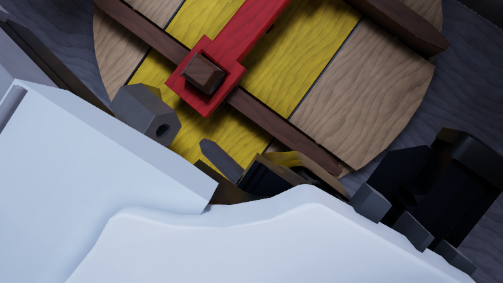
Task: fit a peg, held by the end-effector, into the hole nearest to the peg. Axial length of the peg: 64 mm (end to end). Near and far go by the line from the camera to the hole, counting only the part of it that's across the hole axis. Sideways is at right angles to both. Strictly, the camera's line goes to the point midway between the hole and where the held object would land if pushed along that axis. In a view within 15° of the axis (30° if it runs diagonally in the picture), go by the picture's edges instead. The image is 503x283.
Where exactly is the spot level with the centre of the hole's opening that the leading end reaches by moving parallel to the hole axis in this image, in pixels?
x=170, y=115
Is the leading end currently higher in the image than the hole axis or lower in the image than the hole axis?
higher
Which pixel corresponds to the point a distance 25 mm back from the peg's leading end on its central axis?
x=235, y=173
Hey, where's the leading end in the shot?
x=202, y=142
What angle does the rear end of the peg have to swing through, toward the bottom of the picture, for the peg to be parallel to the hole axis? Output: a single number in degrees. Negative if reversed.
-3
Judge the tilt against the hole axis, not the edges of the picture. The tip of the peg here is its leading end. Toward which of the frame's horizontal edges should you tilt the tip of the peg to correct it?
Toward the bottom edge
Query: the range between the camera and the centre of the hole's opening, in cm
21.9 cm
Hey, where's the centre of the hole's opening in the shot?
x=163, y=131
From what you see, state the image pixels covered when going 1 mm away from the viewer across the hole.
1.4
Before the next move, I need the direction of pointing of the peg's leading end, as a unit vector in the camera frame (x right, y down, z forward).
[-0.60, -0.52, 0.61]
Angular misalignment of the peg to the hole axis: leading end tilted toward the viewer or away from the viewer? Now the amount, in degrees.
away, 5 deg
